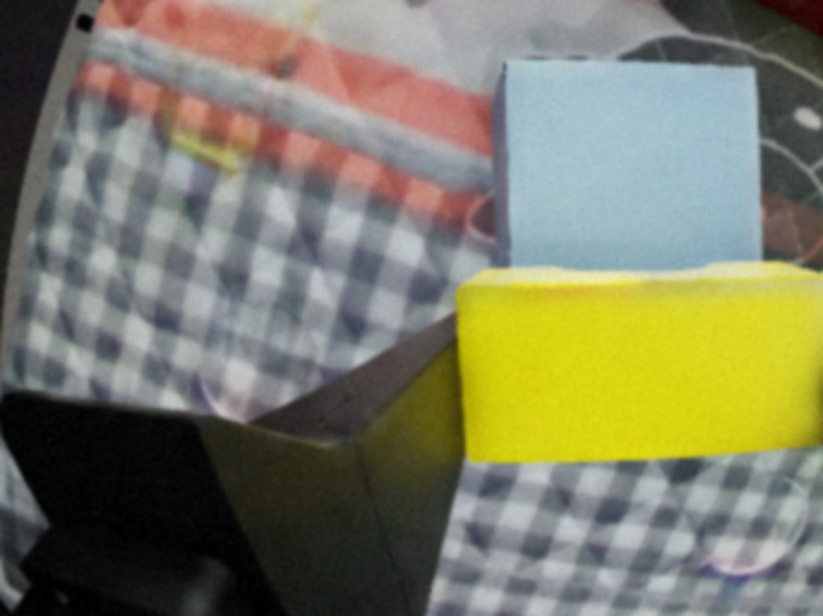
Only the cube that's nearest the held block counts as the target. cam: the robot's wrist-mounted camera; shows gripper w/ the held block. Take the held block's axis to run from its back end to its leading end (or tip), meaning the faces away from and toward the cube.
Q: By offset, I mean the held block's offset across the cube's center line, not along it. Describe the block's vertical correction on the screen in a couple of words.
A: Move it up

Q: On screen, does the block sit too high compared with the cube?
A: No

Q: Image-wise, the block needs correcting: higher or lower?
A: Higher

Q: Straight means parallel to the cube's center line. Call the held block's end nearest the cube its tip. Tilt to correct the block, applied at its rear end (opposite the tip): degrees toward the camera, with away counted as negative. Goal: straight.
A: -11°

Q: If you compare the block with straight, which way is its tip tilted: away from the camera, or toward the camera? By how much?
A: Away from the camera, 11 degrees

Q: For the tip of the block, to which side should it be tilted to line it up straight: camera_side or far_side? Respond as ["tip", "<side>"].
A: ["tip", "camera_side"]
